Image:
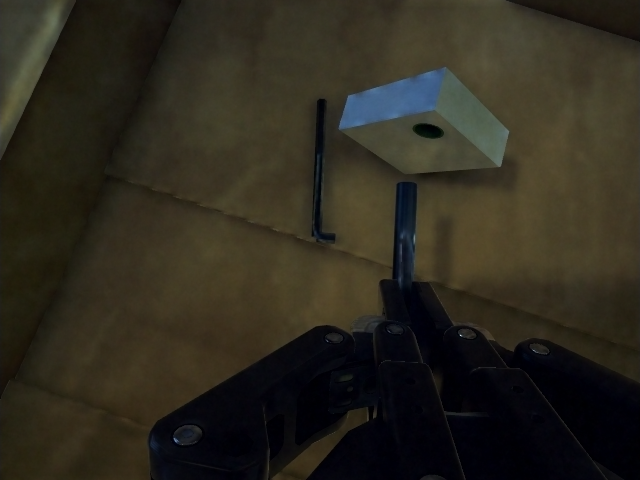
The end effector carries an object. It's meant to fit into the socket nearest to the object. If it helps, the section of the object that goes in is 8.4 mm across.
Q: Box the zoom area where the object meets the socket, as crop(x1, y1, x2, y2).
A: crop(310, 110, 500, 300)
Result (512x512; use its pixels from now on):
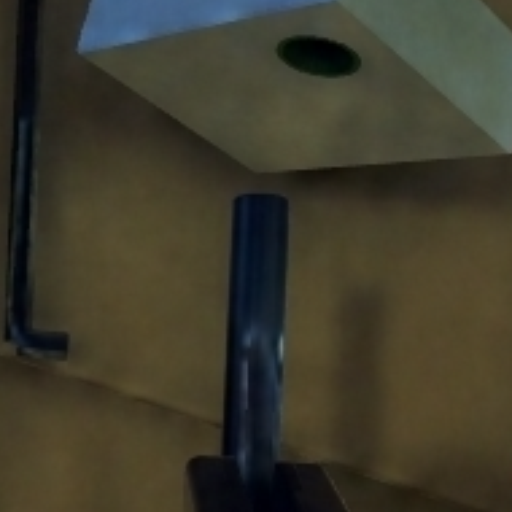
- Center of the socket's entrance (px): (318, 57)
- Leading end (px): (261, 199)
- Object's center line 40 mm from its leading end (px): (249, 469)
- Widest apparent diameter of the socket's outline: 74 px
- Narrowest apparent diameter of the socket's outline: 33 px
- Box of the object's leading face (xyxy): [232, 192, 290, 205]
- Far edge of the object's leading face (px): (259, 205)
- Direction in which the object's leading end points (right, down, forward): [0.06, -0.99, 0.10]
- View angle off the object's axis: 76°
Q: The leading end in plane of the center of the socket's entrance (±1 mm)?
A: No
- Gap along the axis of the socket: 25 mm
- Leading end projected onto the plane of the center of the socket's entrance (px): (301, 49)
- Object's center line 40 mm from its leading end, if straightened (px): (191, 458)
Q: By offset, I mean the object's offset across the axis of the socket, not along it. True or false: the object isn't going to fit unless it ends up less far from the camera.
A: False
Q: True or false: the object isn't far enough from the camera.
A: True
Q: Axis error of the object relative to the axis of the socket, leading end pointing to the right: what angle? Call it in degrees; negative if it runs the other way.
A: -12
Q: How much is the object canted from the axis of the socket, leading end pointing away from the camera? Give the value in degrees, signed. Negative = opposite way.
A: -5
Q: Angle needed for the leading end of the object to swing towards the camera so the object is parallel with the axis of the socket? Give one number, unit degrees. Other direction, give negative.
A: -5
